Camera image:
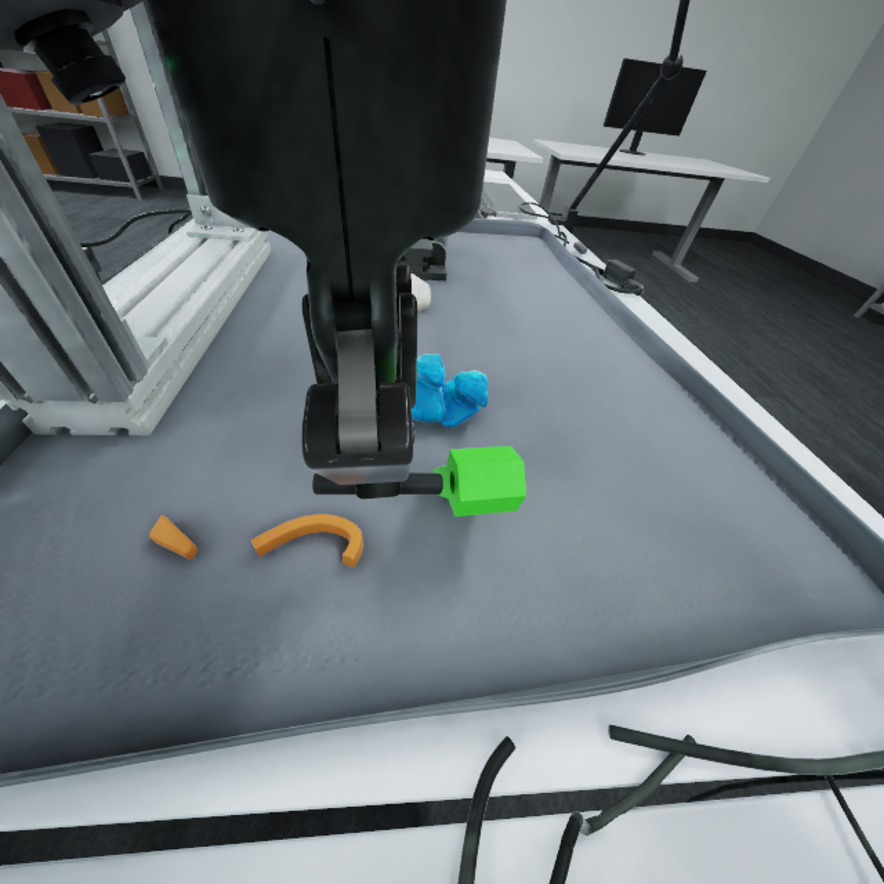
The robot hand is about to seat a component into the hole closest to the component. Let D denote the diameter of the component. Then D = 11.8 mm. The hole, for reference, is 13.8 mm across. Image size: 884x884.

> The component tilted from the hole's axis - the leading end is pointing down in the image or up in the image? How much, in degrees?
down, 4°

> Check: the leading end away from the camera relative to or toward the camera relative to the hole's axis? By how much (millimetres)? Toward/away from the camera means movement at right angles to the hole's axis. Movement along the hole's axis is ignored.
Can't tell exactly from this view: probably between 15.0 mm toward and 1.0 mm away. A closer look or another angle would help.

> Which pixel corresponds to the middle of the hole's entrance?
(452, 482)

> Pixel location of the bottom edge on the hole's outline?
(453, 495)

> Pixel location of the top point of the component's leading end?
(441, 473)

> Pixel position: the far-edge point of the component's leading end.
(439, 483)

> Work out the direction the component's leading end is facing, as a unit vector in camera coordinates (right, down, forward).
[0.98, 0.03, 0.20]

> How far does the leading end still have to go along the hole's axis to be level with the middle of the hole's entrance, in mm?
6.9 mm

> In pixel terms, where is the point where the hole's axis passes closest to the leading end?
(440, 483)

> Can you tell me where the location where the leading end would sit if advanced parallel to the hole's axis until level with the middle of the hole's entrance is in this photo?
(453, 482)
